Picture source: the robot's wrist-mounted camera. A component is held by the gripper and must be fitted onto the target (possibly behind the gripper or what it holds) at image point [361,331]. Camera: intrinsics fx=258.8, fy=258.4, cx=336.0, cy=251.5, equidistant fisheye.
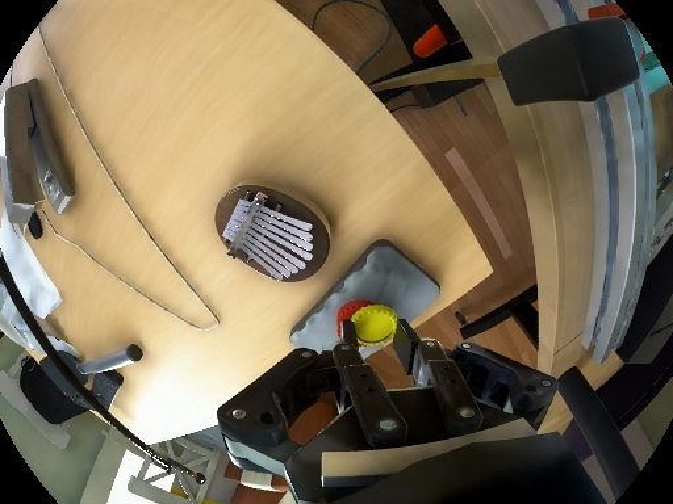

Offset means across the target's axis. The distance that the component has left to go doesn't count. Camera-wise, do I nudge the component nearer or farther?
farther

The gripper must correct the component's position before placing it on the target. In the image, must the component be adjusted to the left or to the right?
To the left
